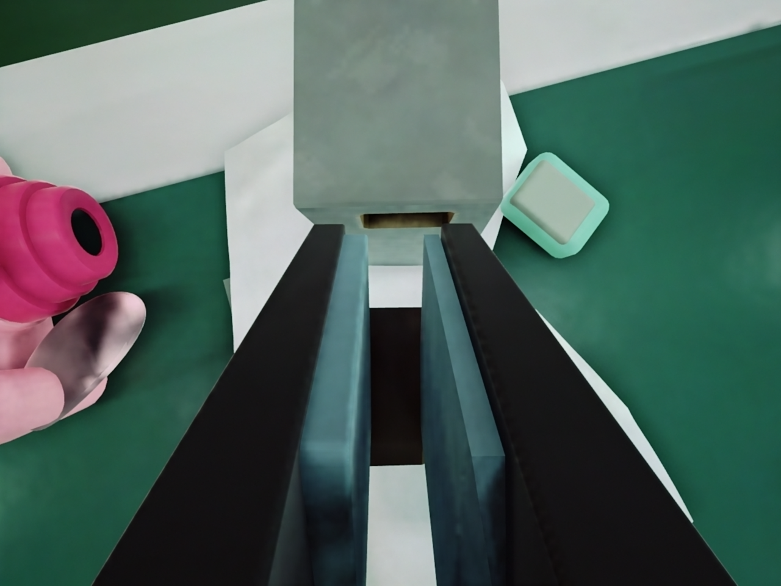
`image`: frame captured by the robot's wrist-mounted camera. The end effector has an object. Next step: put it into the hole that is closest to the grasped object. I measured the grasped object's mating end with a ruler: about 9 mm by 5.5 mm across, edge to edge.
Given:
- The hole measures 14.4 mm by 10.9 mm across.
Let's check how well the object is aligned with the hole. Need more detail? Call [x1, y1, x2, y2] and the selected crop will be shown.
[180, 170, 570, 560]
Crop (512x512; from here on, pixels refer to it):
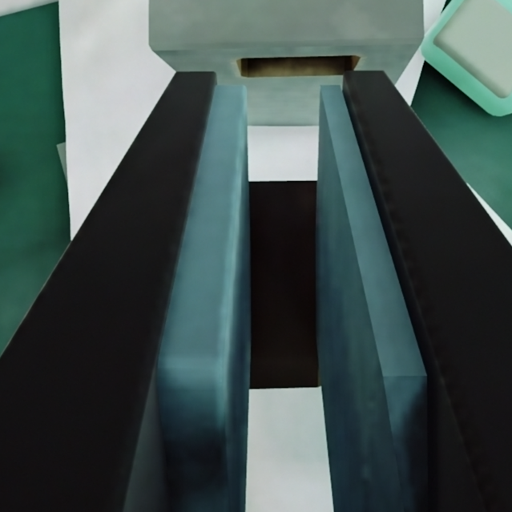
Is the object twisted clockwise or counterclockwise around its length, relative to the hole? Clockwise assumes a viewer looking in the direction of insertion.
Clockwise
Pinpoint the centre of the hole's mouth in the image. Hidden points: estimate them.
(297, 67)
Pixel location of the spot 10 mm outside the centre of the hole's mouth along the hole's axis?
(297, 152)
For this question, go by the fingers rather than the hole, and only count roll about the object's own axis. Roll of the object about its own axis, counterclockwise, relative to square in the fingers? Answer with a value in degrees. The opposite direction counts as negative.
-2
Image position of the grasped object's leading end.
(280, 180)
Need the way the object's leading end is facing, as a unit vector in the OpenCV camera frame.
[-0.01, -1.00, 0.04]
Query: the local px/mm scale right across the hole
8.5
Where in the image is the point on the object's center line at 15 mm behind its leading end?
(282, 311)
